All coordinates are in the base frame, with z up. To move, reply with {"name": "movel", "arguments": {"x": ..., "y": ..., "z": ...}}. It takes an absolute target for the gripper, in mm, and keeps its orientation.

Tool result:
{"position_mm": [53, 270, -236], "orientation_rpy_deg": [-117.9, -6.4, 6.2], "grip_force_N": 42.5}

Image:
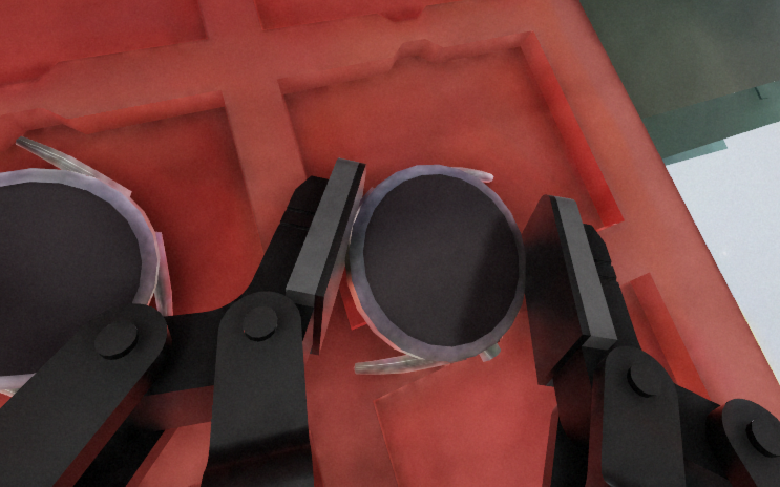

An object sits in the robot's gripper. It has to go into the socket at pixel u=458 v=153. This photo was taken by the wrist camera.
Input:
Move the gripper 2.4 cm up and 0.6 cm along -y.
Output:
{"name": "movel", "arguments": {"x": 53, "y": 264, "z": -212}}
